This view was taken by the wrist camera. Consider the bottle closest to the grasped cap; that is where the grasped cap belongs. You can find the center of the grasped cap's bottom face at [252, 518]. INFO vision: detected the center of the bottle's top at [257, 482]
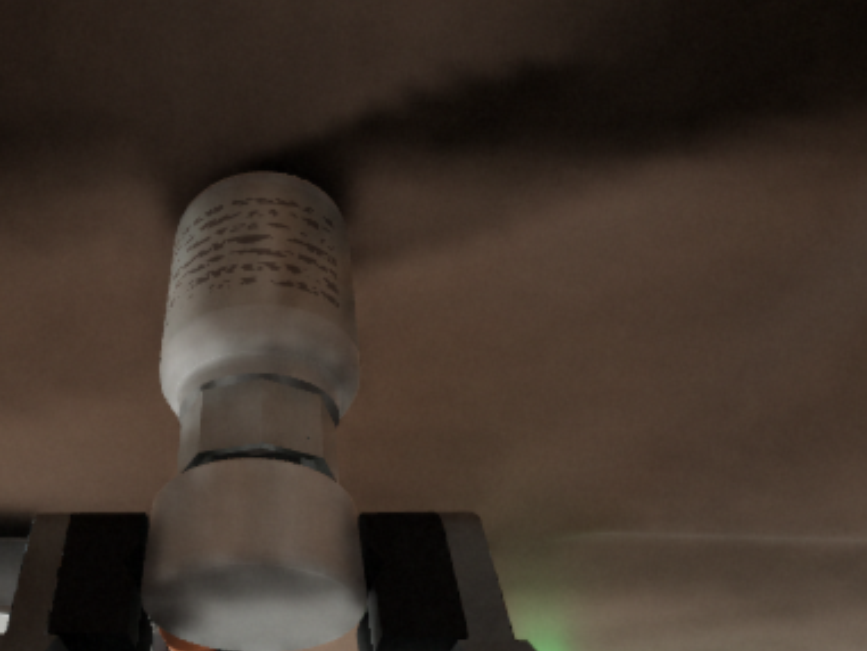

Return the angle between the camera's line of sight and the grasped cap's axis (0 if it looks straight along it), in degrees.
58.1 deg

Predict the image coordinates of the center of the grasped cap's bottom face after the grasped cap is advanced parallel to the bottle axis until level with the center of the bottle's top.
[253, 483]

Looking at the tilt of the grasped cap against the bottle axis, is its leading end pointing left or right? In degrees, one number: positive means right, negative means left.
-0.5

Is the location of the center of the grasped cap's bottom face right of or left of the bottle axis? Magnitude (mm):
Left, 0.5 mm

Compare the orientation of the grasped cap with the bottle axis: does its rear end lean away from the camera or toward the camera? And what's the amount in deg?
Toward, 8.9 deg

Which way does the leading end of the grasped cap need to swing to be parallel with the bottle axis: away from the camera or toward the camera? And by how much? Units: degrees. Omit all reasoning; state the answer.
Toward, 8.9 deg

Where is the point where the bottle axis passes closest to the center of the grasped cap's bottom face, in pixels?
[256, 517]

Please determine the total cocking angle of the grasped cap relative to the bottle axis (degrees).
8.9 deg

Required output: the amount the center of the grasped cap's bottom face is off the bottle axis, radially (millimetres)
0.6 mm
